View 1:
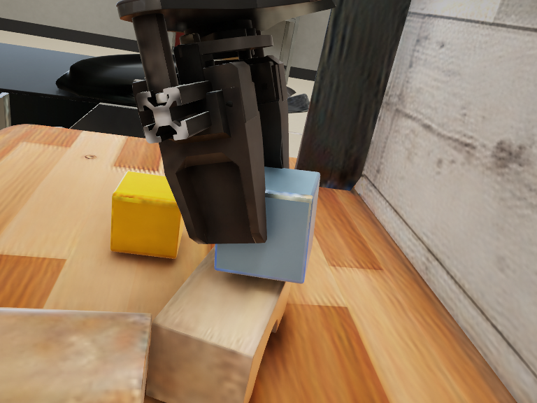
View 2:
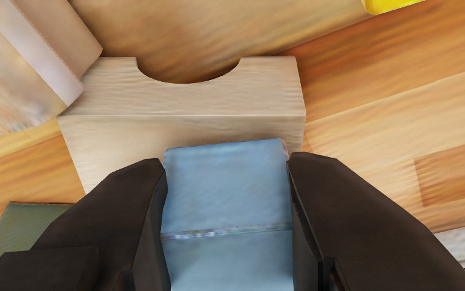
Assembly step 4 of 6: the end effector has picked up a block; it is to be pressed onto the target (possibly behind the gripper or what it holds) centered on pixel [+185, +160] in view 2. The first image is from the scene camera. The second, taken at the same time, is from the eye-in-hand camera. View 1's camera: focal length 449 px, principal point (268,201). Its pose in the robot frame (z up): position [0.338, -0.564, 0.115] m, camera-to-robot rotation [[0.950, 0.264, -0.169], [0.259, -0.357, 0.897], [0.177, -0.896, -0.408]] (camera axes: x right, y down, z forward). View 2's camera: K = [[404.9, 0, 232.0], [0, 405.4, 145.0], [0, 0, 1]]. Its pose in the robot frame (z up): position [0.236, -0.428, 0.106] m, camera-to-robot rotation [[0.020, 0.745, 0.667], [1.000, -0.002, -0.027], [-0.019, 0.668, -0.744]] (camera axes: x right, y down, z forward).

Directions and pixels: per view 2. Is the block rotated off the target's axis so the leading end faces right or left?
Left

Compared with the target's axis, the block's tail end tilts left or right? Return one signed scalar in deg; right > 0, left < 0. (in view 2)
2

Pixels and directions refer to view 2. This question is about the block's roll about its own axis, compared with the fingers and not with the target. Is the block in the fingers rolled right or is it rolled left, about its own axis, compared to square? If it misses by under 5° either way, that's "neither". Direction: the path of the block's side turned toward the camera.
neither

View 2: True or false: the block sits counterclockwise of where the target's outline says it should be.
True.

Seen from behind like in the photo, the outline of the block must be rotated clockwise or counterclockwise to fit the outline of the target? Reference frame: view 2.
clockwise

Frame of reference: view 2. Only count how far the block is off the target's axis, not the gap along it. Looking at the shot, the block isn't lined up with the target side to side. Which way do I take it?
Left

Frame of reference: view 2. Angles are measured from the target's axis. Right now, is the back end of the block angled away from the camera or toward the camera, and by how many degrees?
Toward the camera, 7 degrees

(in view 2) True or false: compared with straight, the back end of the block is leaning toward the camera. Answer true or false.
true

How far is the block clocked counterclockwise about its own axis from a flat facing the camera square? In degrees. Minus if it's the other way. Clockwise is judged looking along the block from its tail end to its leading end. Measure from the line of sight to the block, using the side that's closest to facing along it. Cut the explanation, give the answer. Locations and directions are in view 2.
4

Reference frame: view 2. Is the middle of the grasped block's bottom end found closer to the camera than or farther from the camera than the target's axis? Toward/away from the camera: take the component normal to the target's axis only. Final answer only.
Farther

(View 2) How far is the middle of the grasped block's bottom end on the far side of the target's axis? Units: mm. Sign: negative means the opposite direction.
4.5

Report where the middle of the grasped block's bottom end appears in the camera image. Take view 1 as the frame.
(266,258)

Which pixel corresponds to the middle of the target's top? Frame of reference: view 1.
(237,280)

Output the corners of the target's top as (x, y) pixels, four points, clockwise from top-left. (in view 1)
(226,229), (299,250), (254,356), (150,321)

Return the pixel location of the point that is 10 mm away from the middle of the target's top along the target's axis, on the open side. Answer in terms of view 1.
(242,254)

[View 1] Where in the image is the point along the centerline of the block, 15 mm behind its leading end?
(269,218)

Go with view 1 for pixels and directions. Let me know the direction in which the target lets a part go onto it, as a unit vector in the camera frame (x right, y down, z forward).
[-0.18, 0.90, 0.41]

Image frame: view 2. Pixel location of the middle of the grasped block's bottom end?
(229,187)

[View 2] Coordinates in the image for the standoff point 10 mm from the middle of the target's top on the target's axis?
(180,189)

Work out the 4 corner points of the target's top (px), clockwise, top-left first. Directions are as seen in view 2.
(52,115), (307,114), (296,198), (85,198)

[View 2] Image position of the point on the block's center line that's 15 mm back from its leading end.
(231,228)

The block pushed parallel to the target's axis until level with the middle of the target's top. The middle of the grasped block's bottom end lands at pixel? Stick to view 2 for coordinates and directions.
(230,176)

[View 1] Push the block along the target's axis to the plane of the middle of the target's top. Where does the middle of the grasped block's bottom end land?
(264,268)

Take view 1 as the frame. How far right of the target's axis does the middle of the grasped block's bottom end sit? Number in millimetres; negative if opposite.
8.1

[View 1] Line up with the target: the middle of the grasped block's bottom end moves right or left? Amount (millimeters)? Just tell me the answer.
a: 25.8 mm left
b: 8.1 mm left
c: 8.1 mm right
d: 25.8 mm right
b

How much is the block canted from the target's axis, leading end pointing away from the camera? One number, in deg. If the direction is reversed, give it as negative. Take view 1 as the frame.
-4

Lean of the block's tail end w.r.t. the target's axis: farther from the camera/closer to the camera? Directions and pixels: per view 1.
Farther

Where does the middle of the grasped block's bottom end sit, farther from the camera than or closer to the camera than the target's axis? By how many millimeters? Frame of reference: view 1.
10.4 mm farther
